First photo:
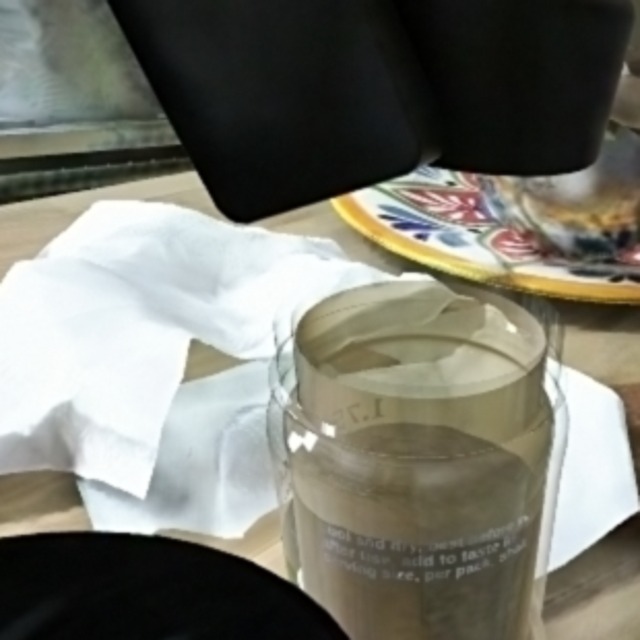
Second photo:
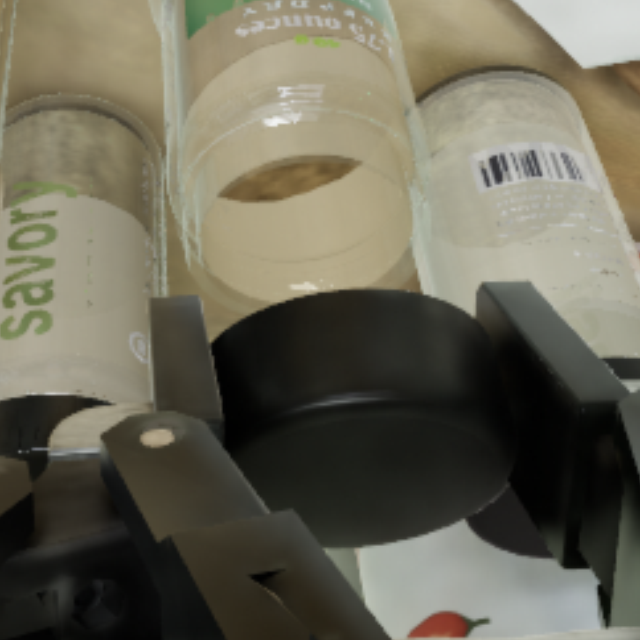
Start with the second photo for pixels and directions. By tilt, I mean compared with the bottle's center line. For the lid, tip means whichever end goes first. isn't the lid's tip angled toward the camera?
yes
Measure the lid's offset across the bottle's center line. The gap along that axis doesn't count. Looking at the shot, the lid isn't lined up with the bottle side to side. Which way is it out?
Right
